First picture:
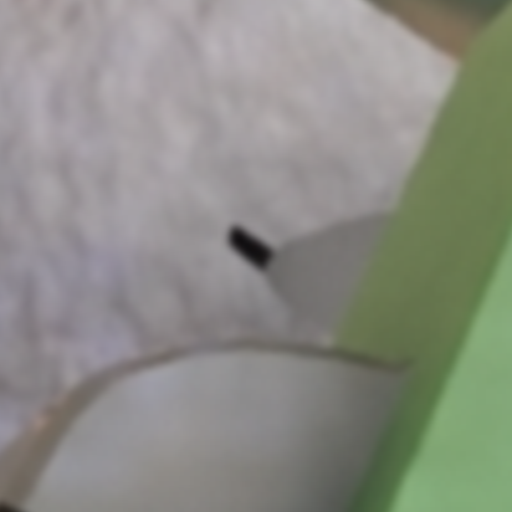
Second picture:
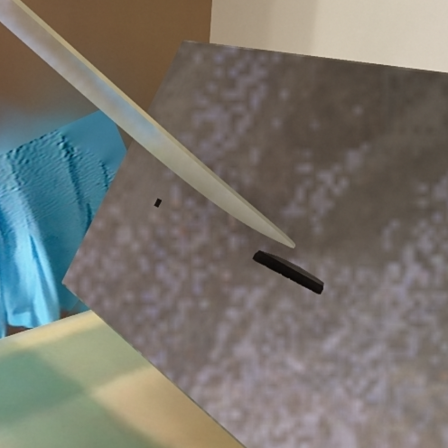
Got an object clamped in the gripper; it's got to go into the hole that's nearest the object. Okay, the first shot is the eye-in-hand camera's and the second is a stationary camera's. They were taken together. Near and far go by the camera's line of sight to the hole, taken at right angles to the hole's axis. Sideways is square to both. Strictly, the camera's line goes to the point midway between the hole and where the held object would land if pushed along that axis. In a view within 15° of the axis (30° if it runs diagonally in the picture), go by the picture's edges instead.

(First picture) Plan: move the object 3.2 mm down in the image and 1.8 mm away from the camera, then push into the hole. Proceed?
No. That move goes the wrong way. Tilt the object's back end 5° away from the camera, pivoting on its leading end. Move the object 3.2 mm up in the image and 1.8 mm away from the camera. Then slide it straight in.
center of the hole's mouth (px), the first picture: [303, 285]
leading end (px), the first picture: [312, 320]
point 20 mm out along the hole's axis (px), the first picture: [391, 244]
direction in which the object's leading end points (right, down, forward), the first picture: [-0.26, 0.30, 0.92]
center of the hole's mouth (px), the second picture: [287, 269]
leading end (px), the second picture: [280, 241]
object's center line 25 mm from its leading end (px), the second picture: [178, 163]
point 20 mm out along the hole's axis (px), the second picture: [202, 222]
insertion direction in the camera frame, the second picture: [0.68, 0.28, 0.68]
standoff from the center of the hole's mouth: 3.1 mm
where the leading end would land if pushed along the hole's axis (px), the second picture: [291, 247]
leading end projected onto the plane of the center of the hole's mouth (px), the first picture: [300, 325]
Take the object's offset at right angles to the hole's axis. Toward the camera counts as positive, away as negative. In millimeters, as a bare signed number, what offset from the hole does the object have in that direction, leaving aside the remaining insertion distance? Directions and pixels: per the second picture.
-1.7
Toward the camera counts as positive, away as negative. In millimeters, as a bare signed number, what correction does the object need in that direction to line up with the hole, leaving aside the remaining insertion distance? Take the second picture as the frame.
1.7
